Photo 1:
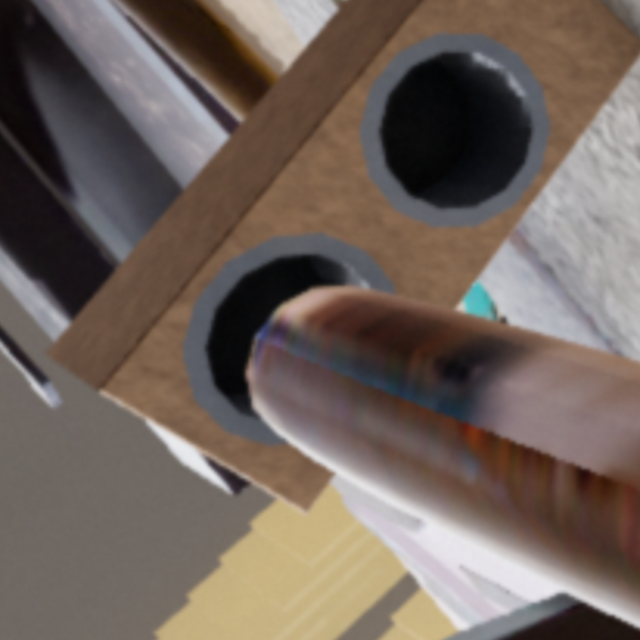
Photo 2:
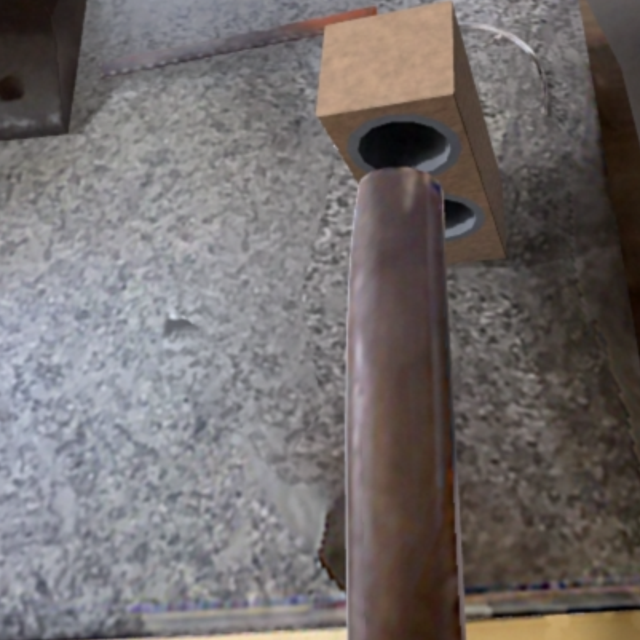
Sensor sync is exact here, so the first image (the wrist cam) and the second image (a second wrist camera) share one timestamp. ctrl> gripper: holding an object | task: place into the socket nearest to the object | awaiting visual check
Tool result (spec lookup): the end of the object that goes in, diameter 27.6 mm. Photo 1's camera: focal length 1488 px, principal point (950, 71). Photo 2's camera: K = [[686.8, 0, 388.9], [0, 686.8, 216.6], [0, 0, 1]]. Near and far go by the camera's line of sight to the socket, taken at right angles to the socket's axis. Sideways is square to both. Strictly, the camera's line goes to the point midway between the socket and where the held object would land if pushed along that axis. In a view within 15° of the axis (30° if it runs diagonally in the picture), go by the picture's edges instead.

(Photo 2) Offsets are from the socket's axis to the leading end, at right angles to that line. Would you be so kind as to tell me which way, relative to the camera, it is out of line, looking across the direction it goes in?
Toward the camera
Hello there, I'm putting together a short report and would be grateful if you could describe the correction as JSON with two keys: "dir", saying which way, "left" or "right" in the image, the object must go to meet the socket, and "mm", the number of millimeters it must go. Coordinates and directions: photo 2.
{"dir": "right", "mm": 1.0}
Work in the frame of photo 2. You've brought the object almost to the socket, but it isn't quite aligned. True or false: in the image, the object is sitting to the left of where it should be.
True
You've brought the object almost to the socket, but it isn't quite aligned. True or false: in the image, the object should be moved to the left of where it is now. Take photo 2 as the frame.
False
